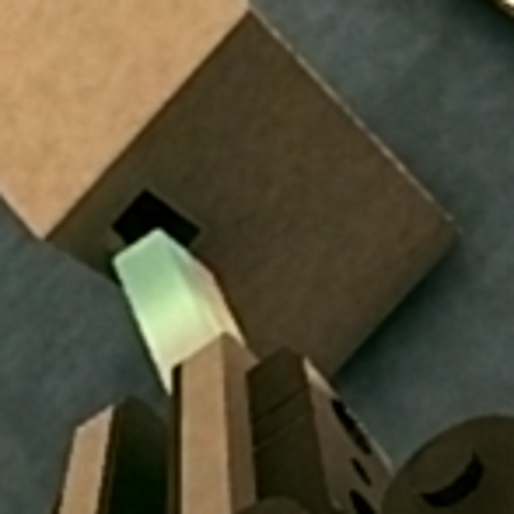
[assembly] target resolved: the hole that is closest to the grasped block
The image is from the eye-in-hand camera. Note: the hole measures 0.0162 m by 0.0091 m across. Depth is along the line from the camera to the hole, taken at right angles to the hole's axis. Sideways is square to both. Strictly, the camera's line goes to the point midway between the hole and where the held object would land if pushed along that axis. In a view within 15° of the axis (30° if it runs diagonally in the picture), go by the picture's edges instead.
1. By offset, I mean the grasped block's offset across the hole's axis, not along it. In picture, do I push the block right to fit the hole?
Yes
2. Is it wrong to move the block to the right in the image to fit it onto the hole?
No
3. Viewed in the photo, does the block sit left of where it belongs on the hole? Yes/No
Yes
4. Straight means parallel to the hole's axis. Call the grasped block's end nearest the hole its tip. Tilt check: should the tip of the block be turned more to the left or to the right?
left
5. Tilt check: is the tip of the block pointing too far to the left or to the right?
right
